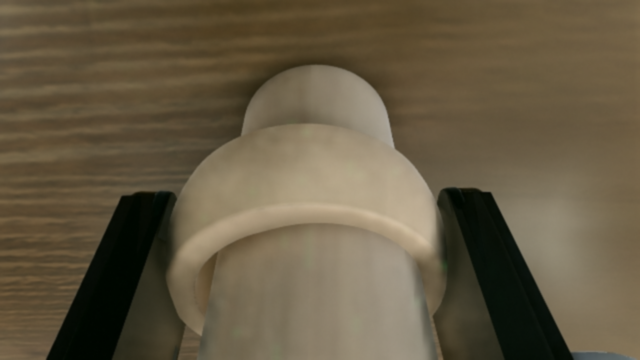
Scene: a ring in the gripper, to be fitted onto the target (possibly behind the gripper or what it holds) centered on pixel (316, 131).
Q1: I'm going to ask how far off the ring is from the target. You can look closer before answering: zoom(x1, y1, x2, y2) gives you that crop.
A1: zoom(150, 0, 510, 360)
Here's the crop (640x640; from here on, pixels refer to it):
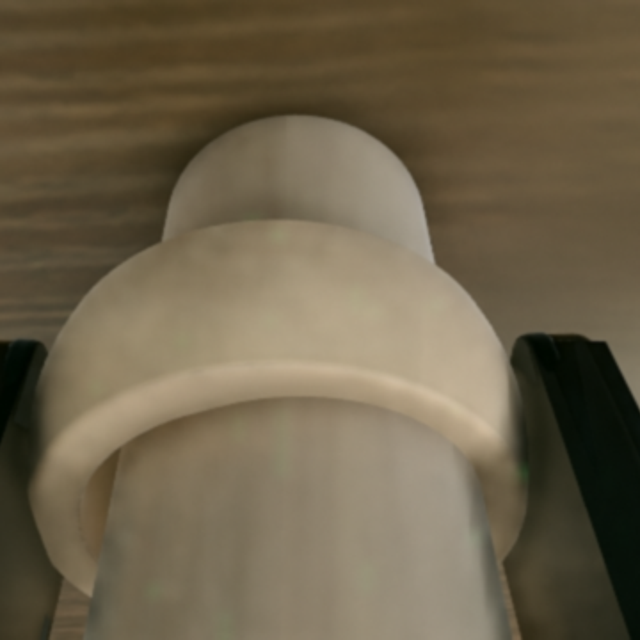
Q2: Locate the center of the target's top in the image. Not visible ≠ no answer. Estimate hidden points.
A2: [296, 233]
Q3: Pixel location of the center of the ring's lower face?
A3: [278, 385]
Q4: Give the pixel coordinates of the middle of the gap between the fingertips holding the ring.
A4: [277, 407]
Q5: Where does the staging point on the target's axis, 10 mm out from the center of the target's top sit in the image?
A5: [296, 284]
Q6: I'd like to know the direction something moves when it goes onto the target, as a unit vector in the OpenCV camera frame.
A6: [-0.01, -0.62, 0.78]
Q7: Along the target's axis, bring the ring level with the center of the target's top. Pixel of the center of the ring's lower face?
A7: [281, 235]
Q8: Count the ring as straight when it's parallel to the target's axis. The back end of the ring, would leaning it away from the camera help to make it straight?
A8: No
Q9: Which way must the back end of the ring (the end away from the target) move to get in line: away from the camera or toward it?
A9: Toward it
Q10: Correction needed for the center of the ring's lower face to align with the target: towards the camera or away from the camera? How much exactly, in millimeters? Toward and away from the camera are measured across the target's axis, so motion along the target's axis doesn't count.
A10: towards, 0.4 mm
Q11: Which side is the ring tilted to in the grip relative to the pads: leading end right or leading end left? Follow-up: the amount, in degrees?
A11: Can't tell exactly from this view: probably between 4° left and 25° right. A closer look or another angle would help.
